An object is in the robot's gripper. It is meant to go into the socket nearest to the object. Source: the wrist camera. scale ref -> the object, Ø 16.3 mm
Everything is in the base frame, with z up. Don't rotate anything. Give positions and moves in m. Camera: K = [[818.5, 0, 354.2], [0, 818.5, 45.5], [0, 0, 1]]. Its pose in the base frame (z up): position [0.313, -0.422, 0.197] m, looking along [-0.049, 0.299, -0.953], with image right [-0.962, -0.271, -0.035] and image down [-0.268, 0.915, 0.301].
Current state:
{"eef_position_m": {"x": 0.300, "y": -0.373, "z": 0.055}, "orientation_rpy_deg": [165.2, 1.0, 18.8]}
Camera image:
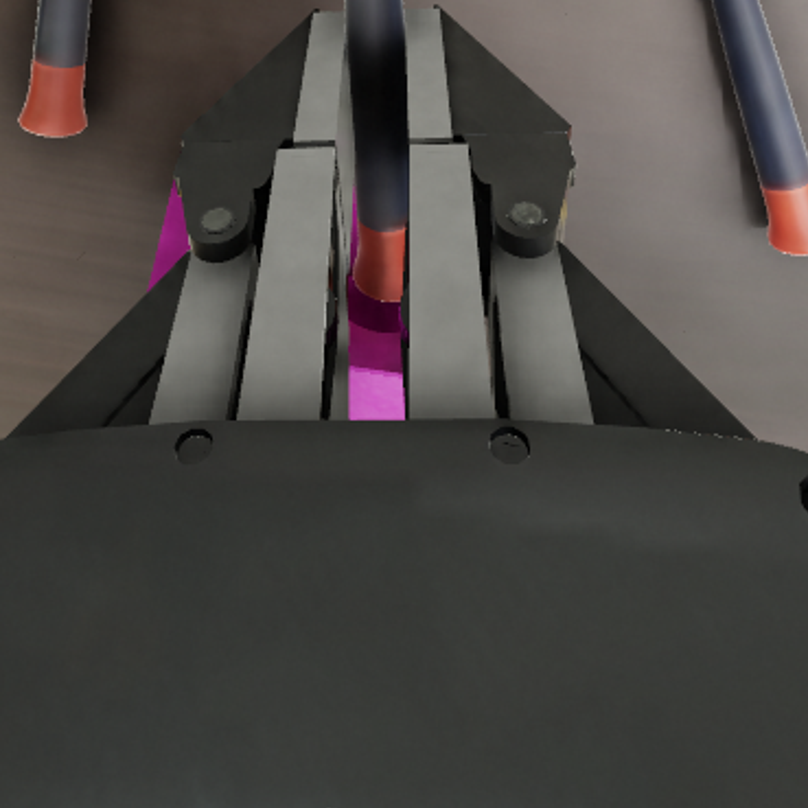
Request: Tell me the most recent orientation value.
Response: [165.2, 1.0, 18.8]
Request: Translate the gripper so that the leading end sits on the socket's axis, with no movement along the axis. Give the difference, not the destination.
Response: {"x": 0.003, "y": 0.000, "z": 0.007}
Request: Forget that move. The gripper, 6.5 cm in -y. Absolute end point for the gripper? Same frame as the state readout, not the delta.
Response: {"x": 0.300, "y": -0.438, "z": 0.055}
